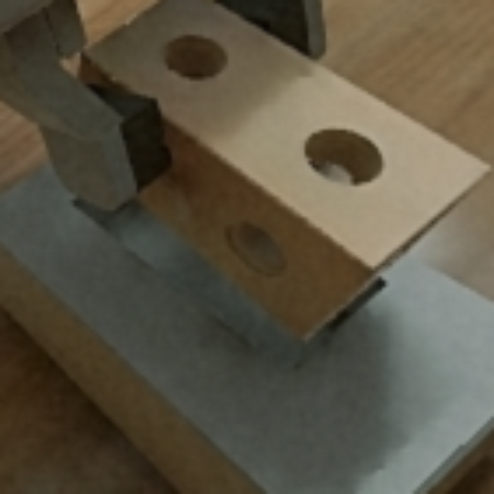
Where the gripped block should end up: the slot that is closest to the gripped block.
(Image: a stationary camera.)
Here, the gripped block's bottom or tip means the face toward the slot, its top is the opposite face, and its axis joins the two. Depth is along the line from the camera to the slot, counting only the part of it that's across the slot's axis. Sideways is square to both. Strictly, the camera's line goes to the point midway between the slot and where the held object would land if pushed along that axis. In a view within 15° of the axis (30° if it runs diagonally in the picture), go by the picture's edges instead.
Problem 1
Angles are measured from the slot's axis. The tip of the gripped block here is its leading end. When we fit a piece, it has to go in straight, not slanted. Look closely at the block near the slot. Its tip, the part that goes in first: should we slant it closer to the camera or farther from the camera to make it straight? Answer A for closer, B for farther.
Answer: A

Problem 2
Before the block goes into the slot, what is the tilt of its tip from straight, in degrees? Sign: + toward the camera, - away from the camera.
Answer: -7°

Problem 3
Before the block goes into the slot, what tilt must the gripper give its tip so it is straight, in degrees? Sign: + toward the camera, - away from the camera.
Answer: +7°

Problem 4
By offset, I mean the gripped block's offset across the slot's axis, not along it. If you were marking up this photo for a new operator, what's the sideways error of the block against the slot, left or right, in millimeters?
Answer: Right, 1.6 mm

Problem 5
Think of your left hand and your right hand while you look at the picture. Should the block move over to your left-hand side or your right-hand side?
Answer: It should move over to the left-hand side.

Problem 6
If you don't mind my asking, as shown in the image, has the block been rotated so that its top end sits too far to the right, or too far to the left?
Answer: Its top end sits 11° too far to the right.

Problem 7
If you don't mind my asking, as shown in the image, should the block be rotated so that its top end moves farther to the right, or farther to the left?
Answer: Its top end should move 11° farther to the left.

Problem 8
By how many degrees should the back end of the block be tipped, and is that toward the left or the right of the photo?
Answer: 11°, toward the left.
